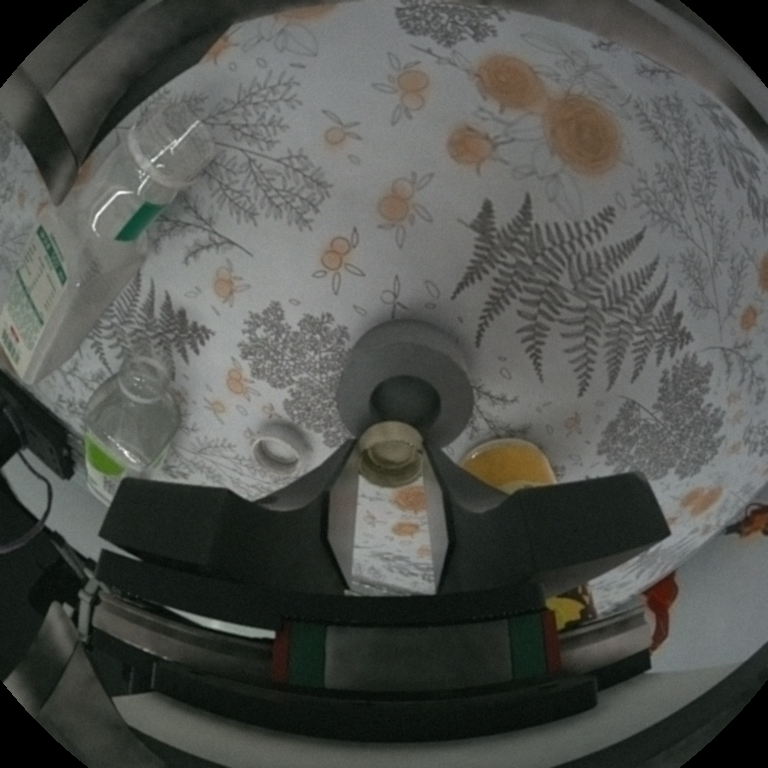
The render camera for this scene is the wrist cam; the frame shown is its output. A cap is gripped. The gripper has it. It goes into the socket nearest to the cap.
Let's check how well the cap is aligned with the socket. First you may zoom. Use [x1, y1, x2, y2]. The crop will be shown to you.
[300, 320, 520, 540]
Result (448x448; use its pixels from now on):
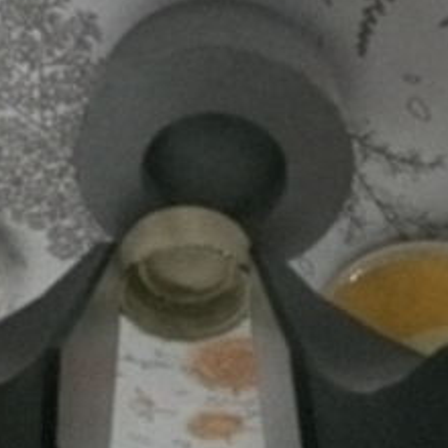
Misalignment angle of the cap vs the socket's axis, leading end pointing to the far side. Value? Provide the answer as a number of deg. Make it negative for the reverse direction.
0
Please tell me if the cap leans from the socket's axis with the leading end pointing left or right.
Left
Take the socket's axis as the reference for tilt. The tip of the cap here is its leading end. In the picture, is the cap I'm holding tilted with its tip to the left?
Yes
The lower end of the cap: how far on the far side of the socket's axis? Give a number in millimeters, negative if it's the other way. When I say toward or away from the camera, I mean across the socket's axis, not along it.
19
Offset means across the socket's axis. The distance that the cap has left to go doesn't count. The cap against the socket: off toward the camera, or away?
away
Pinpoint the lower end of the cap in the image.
(186, 257)
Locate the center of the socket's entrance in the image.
(213, 177)
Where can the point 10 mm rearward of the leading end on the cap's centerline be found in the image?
(186, 287)
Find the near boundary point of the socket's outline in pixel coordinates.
(219, 112)
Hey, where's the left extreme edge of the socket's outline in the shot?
(139, 171)
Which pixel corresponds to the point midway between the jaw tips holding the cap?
(184, 237)
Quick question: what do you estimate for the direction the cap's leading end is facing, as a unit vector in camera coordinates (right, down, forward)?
[0.03, -0.51, 0.86]
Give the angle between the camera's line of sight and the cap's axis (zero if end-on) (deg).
41°
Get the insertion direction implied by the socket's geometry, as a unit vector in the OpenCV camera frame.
[0.08, -0.51, 0.86]
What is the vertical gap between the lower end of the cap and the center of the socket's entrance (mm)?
5 mm
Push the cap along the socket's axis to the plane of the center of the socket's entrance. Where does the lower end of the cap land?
(188, 242)
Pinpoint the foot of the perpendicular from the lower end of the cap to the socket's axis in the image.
(212, 191)
